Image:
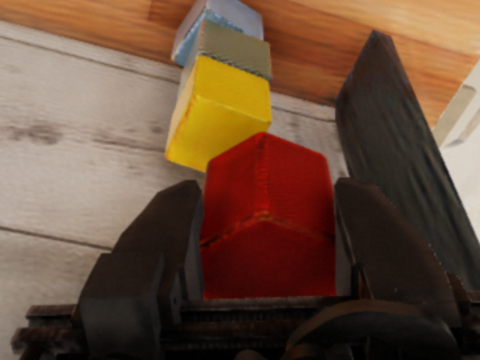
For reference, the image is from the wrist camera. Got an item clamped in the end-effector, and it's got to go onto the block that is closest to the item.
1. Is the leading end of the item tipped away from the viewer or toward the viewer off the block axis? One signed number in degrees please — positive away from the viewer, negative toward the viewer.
6
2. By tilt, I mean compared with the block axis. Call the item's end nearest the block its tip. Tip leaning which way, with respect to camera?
Away from the camera.
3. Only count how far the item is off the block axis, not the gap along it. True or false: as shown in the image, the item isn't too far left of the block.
True
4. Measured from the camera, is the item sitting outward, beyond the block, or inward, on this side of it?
Outward
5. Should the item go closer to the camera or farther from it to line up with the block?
Closer
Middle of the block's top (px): (216,142)
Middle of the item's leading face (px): (268,186)
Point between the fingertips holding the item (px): (268,216)
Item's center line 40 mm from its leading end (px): (270,277)
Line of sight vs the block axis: 37°
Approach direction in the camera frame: [-0.01, -0.60, 0.80]
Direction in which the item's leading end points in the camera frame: [0.02, -0.51, 0.86]
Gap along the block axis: 17.3 mm
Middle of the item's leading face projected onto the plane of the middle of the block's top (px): (266,153)
